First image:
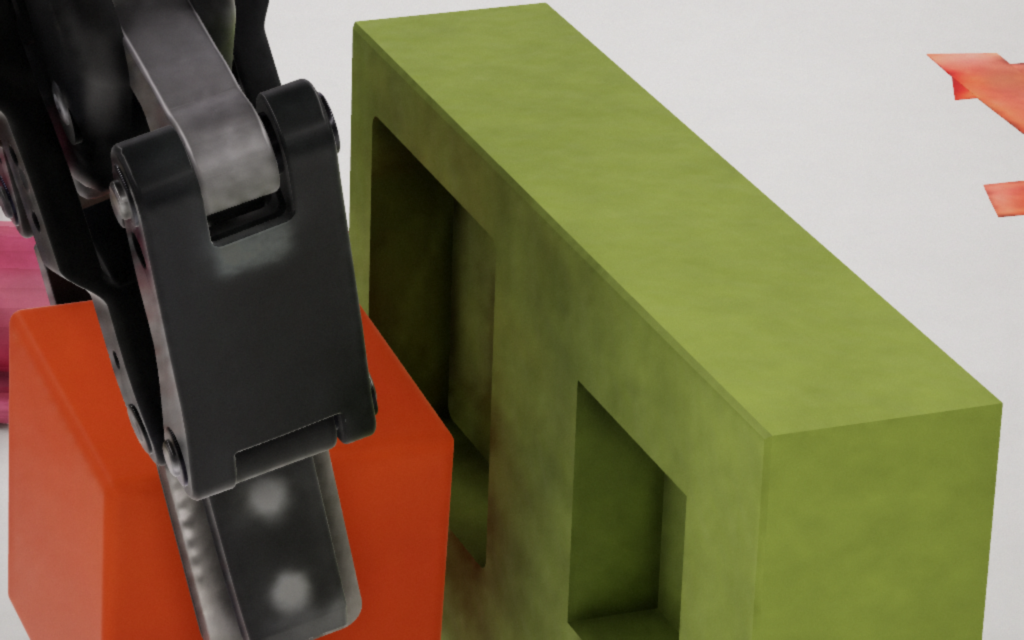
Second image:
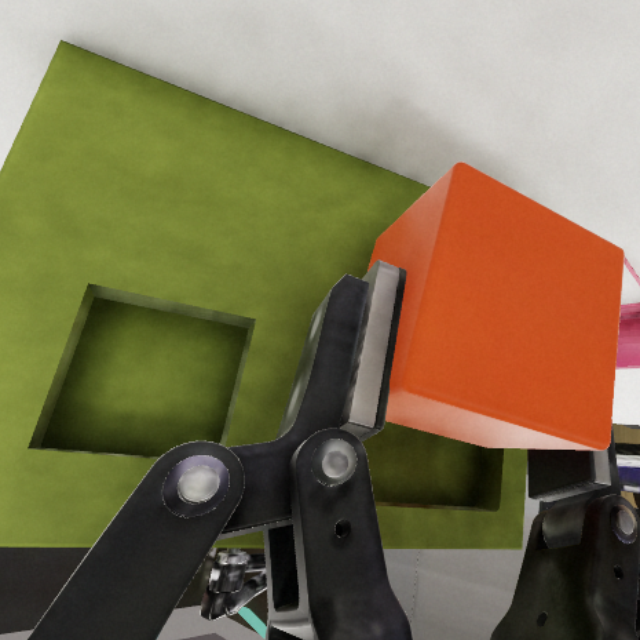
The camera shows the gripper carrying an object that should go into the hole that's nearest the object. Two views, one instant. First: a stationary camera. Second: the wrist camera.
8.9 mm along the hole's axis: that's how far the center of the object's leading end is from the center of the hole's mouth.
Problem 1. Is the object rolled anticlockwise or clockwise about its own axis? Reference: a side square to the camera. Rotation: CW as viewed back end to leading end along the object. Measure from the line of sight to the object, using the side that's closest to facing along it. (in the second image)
Clockwise

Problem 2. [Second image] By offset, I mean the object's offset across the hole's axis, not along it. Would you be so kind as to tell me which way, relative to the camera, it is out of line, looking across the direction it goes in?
Toward the camera

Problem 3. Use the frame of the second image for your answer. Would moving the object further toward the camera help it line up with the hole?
No

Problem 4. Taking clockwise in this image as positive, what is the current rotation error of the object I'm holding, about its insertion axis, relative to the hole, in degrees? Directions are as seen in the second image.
+6°

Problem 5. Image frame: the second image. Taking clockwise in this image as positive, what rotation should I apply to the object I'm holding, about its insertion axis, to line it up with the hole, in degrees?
-6°

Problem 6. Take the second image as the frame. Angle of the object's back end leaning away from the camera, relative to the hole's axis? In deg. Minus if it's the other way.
-1

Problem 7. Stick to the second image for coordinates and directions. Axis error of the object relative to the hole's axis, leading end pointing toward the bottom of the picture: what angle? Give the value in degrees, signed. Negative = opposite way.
1

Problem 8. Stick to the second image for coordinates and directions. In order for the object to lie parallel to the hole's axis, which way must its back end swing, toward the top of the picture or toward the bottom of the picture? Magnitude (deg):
Down, 1°

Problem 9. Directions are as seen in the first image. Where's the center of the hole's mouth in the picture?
(428, 338)

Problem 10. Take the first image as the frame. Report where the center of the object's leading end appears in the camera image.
(387, 495)

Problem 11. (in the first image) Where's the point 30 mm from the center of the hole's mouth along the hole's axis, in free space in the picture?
(229, 363)

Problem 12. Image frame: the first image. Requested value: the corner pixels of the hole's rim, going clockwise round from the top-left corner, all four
(372, 112), (496, 241), (485, 572), (366, 425)

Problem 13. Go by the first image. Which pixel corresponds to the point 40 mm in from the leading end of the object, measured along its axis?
(120, 537)

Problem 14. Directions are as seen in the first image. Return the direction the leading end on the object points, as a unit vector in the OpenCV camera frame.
[0.93, -0.13, 0.35]

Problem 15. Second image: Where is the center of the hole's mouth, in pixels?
(436, 417)

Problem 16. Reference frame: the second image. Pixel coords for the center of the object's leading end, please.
(432, 343)

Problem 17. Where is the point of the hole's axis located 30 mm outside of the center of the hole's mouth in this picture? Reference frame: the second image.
(491, 413)

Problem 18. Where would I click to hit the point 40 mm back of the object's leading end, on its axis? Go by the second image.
(511, 314)

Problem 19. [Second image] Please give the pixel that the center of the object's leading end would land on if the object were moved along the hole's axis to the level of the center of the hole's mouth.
(419, 348)

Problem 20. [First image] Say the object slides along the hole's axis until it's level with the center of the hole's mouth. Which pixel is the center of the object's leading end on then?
(445, 487)

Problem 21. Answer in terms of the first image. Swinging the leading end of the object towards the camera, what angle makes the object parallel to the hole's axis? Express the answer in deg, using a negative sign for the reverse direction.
0
